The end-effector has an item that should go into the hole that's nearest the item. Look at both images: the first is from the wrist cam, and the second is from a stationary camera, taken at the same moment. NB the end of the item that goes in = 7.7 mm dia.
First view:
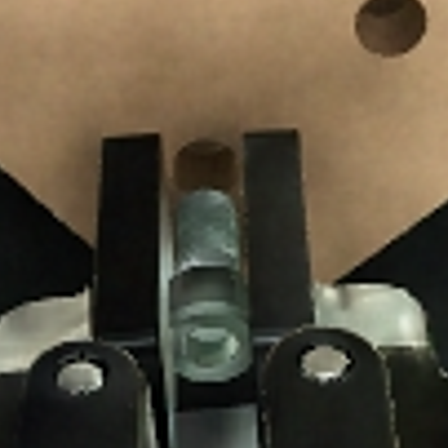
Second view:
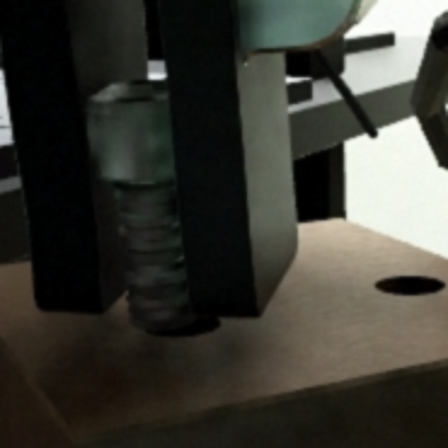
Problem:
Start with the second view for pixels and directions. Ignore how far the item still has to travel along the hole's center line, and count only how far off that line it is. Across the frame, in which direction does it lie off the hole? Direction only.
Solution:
left

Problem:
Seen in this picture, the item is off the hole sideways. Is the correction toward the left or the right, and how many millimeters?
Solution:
Toward the right, 1.9 mm

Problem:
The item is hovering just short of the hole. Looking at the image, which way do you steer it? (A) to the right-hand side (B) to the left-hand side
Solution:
A

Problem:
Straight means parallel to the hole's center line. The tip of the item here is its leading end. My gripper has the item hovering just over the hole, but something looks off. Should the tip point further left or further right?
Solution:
Further left.

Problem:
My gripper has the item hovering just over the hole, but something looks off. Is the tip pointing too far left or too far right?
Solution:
Too far right.

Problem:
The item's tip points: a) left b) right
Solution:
b

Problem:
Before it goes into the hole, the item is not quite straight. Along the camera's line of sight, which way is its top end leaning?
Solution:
Toward the camera

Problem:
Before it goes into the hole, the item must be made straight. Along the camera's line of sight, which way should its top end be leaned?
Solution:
Away from the camera

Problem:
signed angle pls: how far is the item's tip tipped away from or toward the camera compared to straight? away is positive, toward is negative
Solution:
+6°

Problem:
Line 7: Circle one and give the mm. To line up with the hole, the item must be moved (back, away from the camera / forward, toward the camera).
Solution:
Back, away from the camera, 4.5 mm

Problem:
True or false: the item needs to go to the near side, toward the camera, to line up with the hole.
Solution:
False

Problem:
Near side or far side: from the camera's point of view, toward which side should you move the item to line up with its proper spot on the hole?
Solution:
Far side
